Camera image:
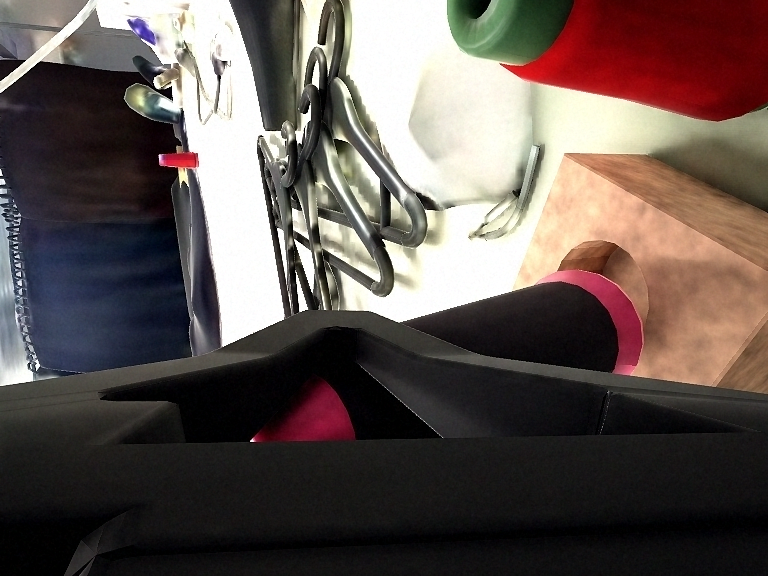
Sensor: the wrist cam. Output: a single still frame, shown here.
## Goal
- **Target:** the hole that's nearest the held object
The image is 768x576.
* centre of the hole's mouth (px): (595, 298)
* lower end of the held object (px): (578, 332)
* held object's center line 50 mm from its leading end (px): (488, 372)
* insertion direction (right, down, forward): [0.90, -0.10, 0.42]
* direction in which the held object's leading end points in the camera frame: [0.72, -0.14, 0.68]
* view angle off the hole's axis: 42°
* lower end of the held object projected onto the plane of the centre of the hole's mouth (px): (623, 323)
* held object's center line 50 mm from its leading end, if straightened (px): (444, 357)
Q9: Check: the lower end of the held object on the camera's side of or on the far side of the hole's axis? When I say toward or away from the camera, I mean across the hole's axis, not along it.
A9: camera's side
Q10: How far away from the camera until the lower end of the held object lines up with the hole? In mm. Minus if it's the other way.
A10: 8.8
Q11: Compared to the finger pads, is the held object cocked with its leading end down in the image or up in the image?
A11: down
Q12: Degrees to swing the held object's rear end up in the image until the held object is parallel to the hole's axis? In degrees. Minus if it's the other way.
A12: 6
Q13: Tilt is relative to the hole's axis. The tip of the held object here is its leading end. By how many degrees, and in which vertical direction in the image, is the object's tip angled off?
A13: 6° up
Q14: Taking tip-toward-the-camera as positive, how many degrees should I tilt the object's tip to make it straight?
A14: 18 degrees
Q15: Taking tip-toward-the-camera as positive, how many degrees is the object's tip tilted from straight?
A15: -18 degrees
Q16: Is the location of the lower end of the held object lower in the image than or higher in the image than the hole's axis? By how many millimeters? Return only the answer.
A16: lower, 10.0 mm
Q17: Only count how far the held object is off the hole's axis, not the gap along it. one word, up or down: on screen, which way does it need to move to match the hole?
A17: up
